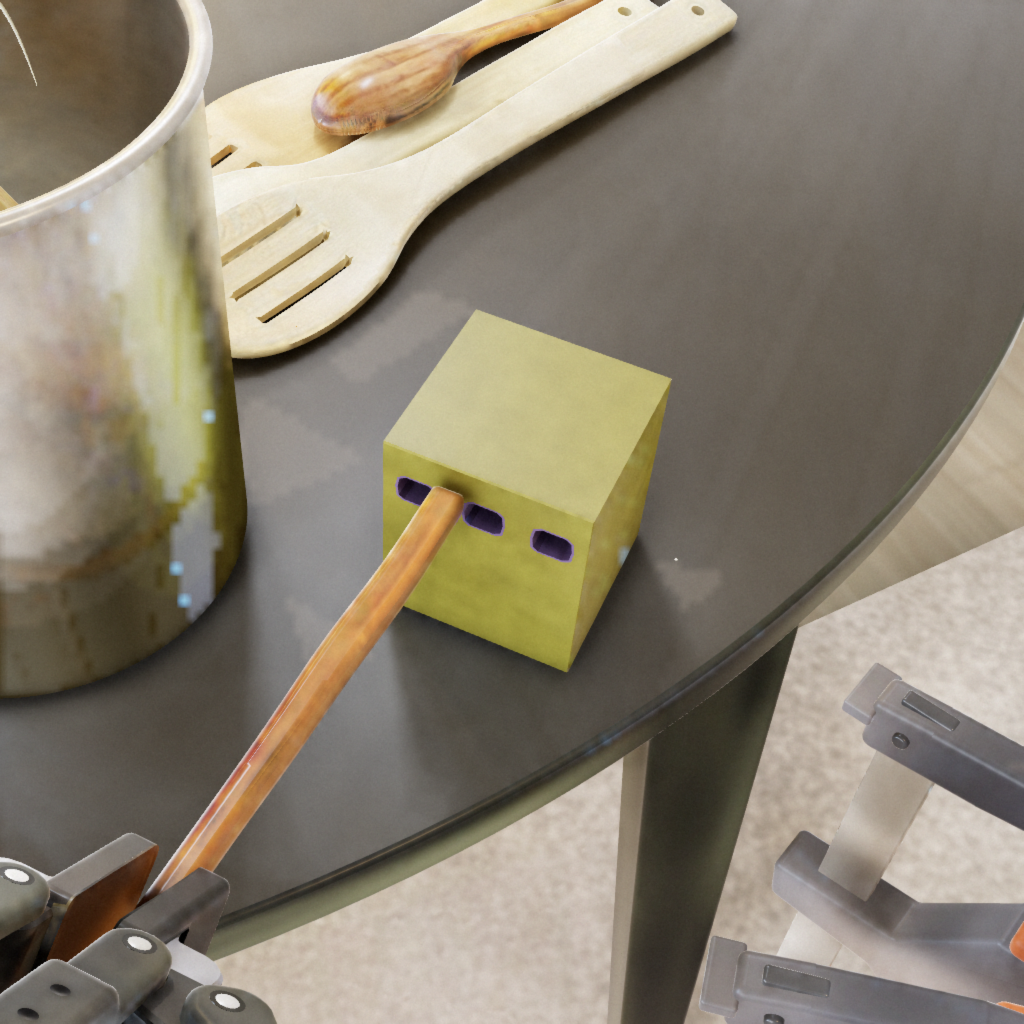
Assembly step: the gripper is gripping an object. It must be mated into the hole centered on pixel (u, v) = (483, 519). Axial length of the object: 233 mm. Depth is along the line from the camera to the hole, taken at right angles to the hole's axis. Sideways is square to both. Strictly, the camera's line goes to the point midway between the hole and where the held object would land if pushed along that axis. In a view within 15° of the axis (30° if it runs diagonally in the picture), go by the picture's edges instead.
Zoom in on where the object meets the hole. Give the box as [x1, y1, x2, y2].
[380, 390, 630, 640]
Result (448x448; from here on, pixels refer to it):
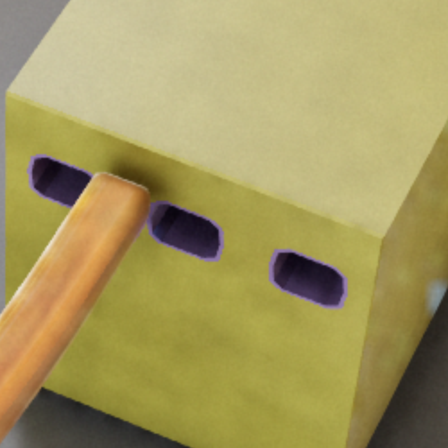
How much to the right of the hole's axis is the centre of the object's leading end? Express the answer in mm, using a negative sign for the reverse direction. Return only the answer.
-10.4
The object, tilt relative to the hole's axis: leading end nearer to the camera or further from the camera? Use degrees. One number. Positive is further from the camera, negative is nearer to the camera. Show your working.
Leading end at x=124, y=192
30 mm back along its center line: x=33, y=327
If it were straight, that would be at x=29, y=340
The difference has a component of 12.3 px nearer to the camera
At about 4.01 px/mm, that's 12.3 / 4.01 = 3.1 mm
Its tail end leans asin(3.1 / 30) = 6° that way, so its leading end points further from the camera
So: +6
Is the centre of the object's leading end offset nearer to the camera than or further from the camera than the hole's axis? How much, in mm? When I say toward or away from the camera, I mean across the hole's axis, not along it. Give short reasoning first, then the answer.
Leading end at x=124, y=192, hole at x=185, y=231
Gap along the axis ≈ 2.5 mm
Pushed straight in, it lands at x=132, y=180
Its miss has a component of 15.2 px nearer to the camera
Scale that way ≈ 4.14 px/mm
Offset = 15.2 / 4.14 = 3.7 mm
So: Nearer, 3.7 mm
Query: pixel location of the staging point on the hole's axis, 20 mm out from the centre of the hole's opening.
x=126, y=328
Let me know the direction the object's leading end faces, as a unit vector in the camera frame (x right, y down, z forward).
[0.38, -0.62, 0.69]
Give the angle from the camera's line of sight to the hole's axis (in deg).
53 degrees
